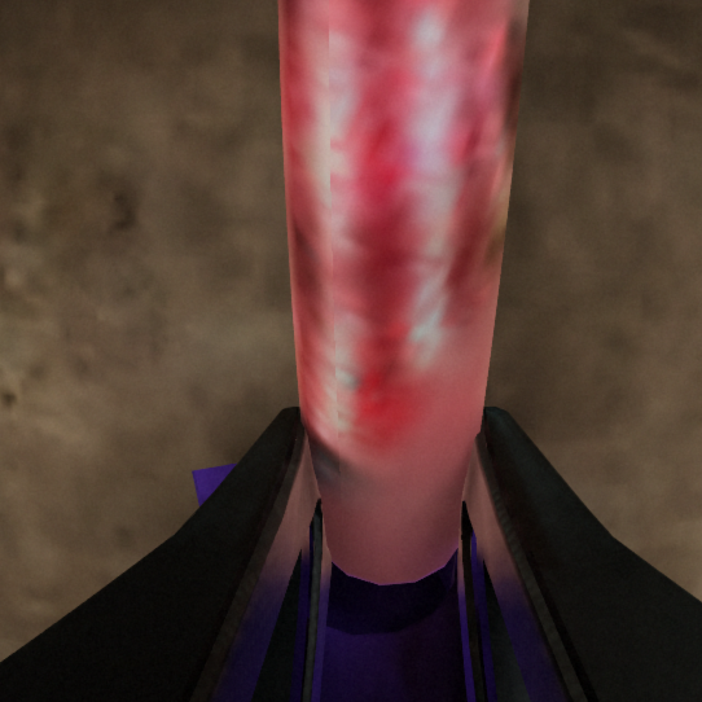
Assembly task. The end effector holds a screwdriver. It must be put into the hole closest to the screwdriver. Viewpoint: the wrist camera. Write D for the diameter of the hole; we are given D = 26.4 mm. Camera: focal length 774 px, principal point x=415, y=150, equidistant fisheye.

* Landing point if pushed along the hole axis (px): x=387, y=546
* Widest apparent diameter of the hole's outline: 181 px
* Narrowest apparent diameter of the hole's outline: 142 px

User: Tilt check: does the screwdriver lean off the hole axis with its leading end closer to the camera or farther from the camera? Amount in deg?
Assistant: 1° farther

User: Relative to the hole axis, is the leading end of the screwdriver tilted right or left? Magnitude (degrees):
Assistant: 1° right

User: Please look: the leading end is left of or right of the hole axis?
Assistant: Right

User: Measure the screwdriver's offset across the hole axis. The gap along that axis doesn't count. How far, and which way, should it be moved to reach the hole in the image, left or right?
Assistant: 3 mm left

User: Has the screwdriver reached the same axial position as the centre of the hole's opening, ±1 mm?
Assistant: No
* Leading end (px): x=388, y=530

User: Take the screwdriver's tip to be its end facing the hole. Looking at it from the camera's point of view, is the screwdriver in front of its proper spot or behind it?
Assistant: behind

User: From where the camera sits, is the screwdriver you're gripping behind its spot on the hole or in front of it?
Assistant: Behind
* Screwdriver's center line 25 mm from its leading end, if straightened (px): x=395, y=413
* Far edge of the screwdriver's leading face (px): x=390, y=477
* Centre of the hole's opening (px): x=365, y=558
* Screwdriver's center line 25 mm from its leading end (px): x=391, y=415
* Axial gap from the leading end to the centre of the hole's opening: 4 mm
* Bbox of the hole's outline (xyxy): [275, 491, 455, 633]
